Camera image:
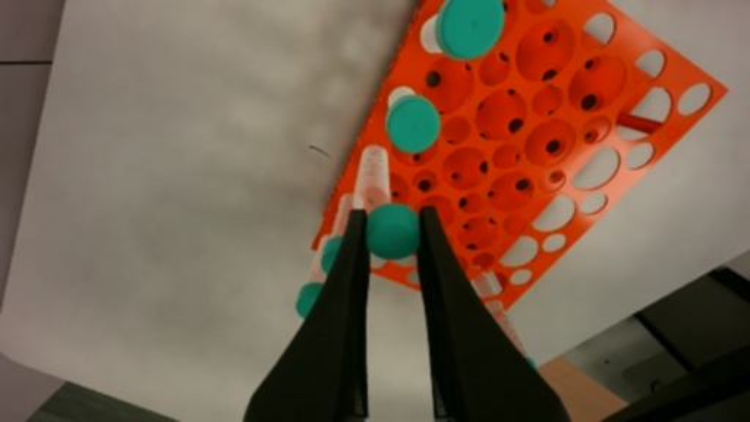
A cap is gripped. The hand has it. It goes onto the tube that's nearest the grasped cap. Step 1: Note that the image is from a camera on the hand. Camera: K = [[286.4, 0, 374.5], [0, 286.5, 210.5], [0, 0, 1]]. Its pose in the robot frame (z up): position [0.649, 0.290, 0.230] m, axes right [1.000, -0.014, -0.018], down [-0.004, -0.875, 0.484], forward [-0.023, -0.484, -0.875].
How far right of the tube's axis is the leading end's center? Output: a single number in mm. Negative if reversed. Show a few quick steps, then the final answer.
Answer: Leading end at (392, 223), tube at (371, 203)
Gap along the axis ≈ 14.3 mm
Pushed straight on, it lands at (391, 206)
Its miss has a component of 19.8 px right
Scale that way ≈ 2.28 px/mm
Offset = 19.8 / 2.28 = 8.7 mm
=> 8.7
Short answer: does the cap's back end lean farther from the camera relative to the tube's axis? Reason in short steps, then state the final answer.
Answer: If it were straight, the cap would be seen about 32° from end-on
It's seen about 42° from end-on
Its back end leans 42 - 32 = 10° farther from the camera, so its leading end points closer to the camera
=> Yes
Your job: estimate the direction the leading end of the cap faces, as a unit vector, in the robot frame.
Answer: [0.01, 0.17, -0.98]
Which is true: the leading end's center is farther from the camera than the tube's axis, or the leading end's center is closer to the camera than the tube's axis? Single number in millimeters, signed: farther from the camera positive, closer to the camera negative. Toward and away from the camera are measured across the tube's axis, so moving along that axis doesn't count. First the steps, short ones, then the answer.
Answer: Leading end at (392, 223), tube at (371, 203)
Gap along the axis ≈ 14.3 mm
Pushed straight on, it lands at (391, 206)
Its miss has a component of 3.8 px farther from the camera
Scale that way ≈ 2.02 px/mm
Offset = 3.8 / 2.02 = 1.9 mm
=> 1.9
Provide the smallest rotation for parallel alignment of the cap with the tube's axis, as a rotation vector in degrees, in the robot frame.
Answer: [-10, 0, 0]
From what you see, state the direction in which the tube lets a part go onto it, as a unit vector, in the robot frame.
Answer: [0.00, 0.00, -1.00]
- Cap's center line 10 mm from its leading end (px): (393, 241)
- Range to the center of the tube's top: 12.5 cm
